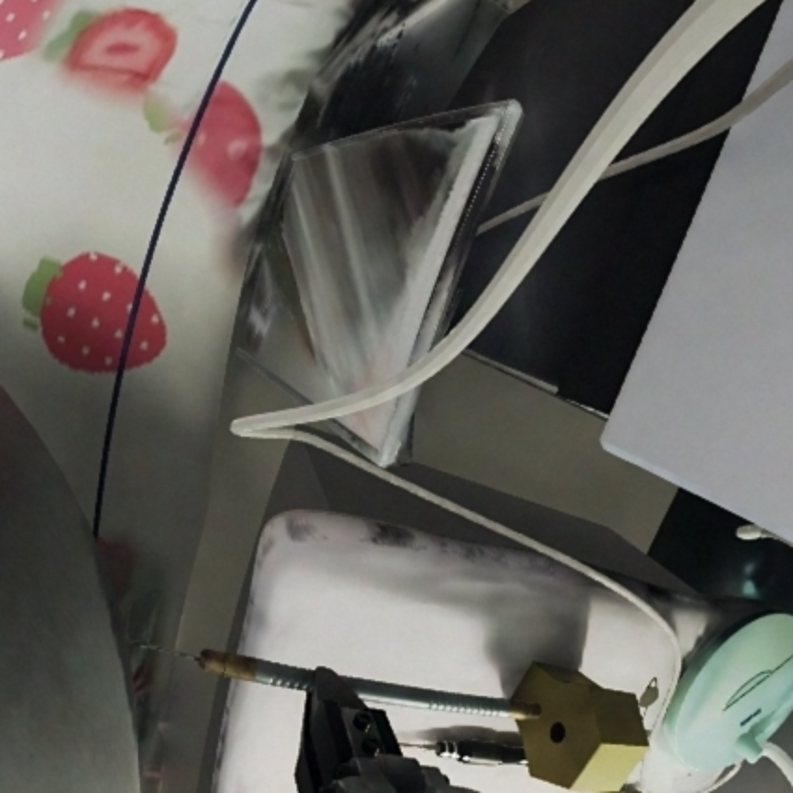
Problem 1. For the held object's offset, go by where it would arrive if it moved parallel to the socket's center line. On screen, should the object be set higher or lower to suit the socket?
lower
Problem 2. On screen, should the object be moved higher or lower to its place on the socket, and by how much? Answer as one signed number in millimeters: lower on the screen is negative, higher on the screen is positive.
-8 mm
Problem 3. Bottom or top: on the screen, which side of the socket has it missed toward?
top
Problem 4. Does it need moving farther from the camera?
No.
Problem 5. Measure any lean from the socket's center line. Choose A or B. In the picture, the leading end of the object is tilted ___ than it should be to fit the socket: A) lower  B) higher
B
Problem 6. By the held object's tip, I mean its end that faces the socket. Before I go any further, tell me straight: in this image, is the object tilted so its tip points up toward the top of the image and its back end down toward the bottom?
Yes
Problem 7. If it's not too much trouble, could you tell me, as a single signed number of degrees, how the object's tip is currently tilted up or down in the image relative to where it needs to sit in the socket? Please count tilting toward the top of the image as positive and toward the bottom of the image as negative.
+3°
